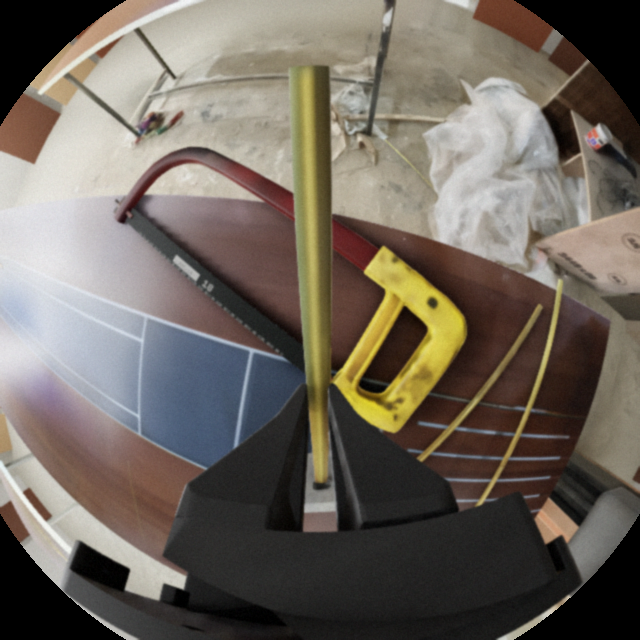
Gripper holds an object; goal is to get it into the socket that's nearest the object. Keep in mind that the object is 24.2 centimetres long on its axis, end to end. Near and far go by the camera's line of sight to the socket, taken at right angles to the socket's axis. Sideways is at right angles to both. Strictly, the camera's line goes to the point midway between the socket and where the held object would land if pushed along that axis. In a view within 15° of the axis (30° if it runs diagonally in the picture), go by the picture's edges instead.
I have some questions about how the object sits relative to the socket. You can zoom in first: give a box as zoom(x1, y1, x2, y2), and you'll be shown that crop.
zoom(260, 410, 360, 510)
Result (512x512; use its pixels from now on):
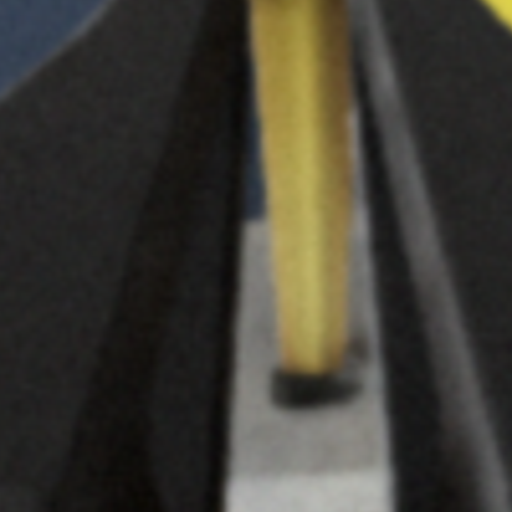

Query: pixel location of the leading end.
(313, 360)

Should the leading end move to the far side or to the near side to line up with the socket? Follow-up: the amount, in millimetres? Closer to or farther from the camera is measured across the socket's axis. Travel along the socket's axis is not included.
Near side, 3.1 mm

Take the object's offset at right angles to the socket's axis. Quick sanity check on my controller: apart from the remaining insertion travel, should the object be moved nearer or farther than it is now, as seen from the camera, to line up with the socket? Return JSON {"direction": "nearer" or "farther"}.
{"direction": "nearer"}

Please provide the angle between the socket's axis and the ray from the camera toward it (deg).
30.9°

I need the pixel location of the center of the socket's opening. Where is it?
(316, 381)

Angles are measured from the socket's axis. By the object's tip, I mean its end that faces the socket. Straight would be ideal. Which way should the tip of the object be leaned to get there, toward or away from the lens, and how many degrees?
Toward the lens, 15.2°

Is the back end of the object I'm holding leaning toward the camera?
Yes.

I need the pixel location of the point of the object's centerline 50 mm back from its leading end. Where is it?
(308, 247)

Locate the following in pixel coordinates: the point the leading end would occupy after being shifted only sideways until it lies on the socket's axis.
(313, 376)

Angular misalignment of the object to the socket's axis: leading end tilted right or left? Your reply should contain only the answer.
Left

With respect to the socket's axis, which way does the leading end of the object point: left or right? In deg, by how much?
Left, 6.9°

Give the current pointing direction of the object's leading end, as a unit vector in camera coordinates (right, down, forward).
[0.01, 0.80, 0.59]

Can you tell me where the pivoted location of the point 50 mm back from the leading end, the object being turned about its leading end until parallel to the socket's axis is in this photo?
(231, 190)

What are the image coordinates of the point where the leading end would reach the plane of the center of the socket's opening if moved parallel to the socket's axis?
(315, 365)

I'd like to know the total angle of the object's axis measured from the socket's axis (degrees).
16.7°
